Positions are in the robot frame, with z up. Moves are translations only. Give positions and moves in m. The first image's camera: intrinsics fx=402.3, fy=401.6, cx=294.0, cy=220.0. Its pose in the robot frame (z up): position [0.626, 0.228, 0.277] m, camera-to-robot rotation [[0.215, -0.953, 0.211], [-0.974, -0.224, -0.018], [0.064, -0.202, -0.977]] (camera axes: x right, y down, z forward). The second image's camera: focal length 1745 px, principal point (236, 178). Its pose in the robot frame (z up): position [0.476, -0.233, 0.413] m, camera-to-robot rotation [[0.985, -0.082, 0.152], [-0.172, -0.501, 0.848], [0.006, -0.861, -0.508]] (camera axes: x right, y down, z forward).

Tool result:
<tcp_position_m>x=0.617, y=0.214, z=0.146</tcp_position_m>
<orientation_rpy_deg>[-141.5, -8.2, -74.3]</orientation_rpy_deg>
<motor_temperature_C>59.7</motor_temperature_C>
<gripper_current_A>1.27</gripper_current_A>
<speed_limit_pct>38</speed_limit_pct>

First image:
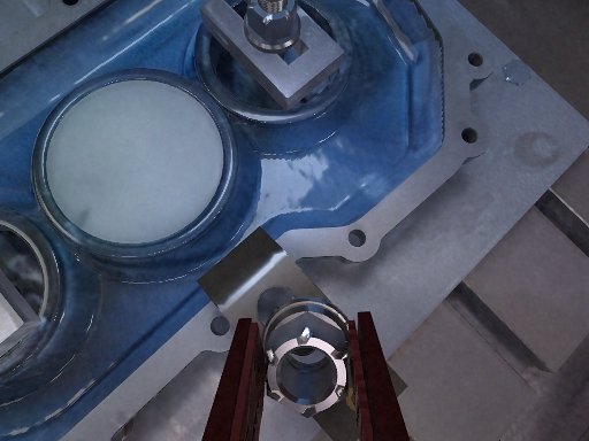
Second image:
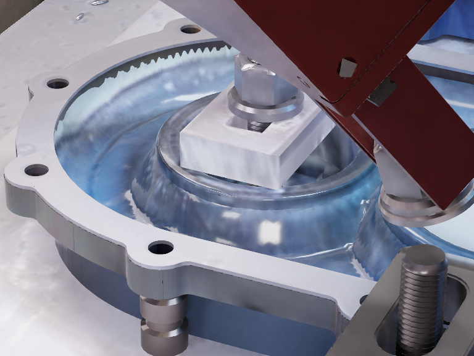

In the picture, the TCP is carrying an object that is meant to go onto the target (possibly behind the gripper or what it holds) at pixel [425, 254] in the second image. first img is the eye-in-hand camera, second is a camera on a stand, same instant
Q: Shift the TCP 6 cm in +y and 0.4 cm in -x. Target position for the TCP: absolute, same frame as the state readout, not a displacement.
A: x=0.613, y=0.274, z=0.146
